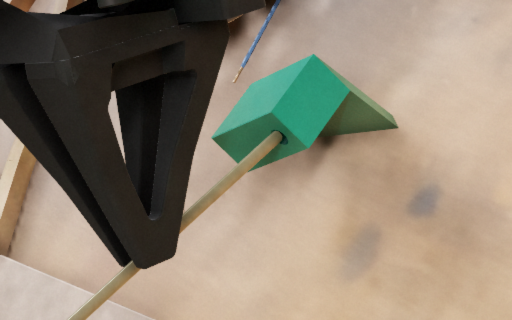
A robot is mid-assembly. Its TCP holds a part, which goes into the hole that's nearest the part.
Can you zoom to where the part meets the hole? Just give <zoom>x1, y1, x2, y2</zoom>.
<zoom>180, 100, 310, 230</zoom>
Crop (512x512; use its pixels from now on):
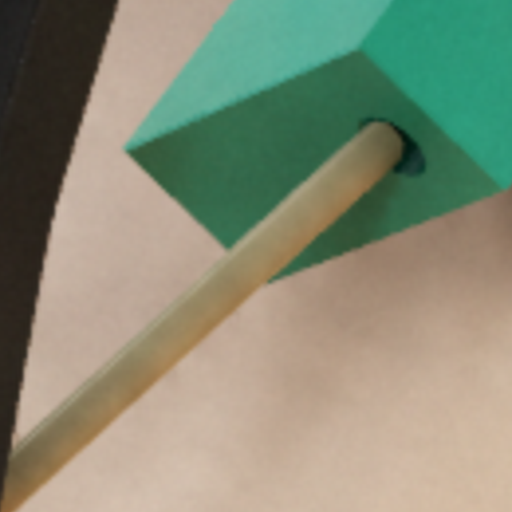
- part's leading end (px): (388, 138)
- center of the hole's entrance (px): (391, 146)
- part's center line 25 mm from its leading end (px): (210, 300)
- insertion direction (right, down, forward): [0.52, -0.71, 0.47]
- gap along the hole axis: 0.5 mm
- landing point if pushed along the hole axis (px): (391, 134)
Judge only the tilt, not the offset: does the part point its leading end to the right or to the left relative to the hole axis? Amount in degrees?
right, 9°
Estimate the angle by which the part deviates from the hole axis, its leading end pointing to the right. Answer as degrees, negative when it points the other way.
9
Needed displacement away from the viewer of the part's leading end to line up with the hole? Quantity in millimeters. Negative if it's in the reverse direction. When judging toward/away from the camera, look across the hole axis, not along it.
1.8
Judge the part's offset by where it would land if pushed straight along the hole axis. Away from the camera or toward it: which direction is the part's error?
Toward the camera.
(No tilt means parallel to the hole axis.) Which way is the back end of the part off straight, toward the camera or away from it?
Toward the camera, by 7°.
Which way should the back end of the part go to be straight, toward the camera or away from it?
Away from the camera, by 7°.
